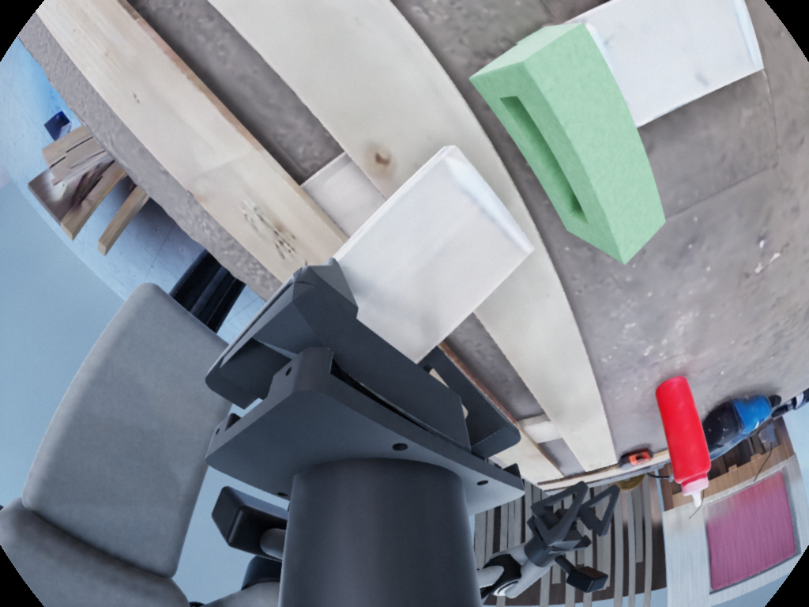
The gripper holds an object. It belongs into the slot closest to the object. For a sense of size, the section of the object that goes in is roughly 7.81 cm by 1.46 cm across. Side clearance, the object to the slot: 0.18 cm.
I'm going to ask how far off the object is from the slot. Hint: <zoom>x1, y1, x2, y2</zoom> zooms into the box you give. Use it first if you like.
<zoom>270, 40, 600, 370</zoom>
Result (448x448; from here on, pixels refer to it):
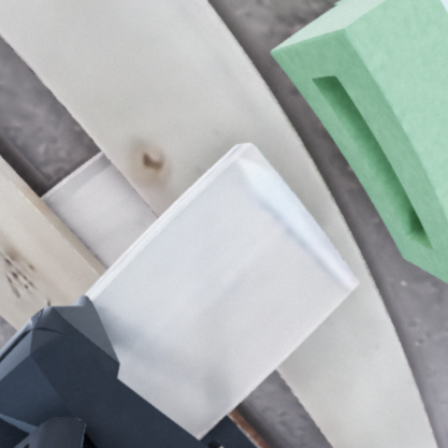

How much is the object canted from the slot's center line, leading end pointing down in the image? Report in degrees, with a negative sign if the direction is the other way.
-4

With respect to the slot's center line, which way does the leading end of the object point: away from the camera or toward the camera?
Away

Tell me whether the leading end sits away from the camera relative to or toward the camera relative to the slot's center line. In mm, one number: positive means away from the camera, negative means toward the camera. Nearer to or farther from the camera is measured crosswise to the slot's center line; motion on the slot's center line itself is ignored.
17.3

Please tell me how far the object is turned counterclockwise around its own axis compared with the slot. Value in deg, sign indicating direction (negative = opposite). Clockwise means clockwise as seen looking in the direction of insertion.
2
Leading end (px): (306, 214)
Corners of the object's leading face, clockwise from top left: (240, 142), (255, 140), (361, 283), (342, 275)
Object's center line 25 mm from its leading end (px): (264, 256)
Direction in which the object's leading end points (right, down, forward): [0.70, -0.71, -0.11]
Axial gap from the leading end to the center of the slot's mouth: 32.0 mm
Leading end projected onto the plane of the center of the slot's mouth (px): (360, 168)
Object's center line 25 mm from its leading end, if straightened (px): (260, 253)
